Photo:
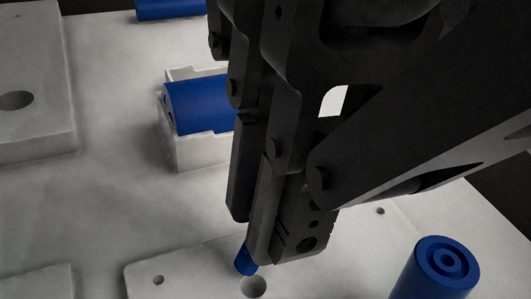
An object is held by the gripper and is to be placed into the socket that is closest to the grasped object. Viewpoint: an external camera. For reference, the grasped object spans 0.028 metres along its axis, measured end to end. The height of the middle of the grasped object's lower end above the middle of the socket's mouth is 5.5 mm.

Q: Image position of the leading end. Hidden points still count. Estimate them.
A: (244, 266)
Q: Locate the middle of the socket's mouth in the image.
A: (253, 285)
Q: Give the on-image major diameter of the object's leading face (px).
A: 25 px
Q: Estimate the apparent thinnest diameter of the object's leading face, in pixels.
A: 17 px
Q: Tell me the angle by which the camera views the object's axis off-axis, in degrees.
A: 47°
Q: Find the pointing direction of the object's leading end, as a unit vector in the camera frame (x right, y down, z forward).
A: [-0.38, 0.80, 0.46]
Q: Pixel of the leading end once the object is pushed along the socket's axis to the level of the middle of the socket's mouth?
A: (244, 275)
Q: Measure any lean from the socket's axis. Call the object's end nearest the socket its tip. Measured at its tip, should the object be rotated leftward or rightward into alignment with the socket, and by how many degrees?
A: Rightward, 18°
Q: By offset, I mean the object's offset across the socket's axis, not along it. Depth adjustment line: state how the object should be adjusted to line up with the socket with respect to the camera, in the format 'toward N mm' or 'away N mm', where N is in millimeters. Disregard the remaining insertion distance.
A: toward 3.4 mm
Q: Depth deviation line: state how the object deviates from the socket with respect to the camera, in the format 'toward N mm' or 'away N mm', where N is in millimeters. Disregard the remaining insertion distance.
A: away 3.4 mm
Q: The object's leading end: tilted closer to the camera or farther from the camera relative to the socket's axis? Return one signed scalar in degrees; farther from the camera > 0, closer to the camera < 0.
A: -12
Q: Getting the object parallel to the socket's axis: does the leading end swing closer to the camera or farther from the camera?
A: Farther
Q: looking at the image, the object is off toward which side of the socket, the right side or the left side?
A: the left side
